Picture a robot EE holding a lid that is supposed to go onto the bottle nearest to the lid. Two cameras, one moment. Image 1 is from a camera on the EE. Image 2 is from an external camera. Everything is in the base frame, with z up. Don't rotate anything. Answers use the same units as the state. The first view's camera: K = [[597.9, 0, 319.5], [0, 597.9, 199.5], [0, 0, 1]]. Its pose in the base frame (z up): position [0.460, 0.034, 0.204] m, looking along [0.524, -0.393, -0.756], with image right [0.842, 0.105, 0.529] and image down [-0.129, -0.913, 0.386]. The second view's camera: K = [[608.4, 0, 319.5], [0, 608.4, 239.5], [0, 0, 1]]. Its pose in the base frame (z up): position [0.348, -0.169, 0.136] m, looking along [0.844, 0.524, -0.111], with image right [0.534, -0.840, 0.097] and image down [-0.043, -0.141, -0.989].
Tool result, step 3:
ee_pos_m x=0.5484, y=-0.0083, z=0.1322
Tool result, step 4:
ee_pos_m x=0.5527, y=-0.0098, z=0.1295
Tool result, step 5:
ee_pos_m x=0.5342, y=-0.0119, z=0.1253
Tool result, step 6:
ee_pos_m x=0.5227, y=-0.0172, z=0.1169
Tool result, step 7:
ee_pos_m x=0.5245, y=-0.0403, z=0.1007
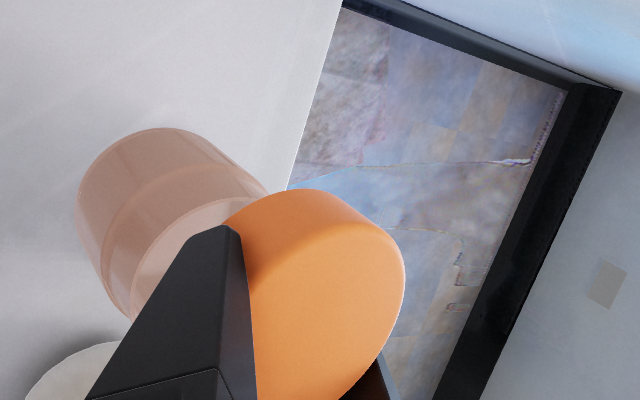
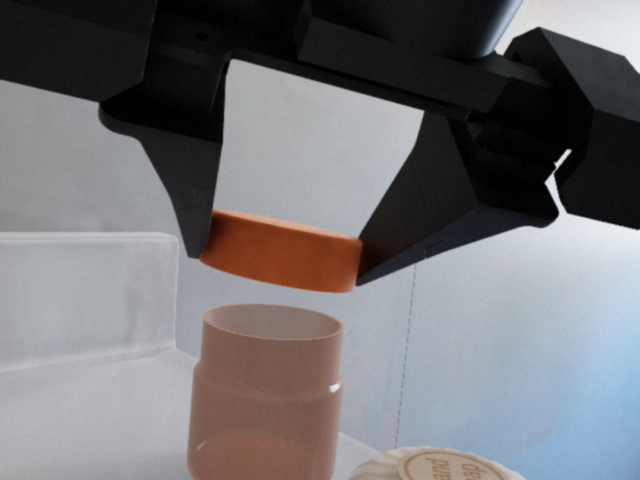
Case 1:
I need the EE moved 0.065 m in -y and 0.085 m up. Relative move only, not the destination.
x=0.0000, y=-0.0650, z=0.0850
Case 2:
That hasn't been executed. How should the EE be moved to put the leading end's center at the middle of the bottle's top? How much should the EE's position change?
x=-0.0057, y=-0.0046, z=-0.0151
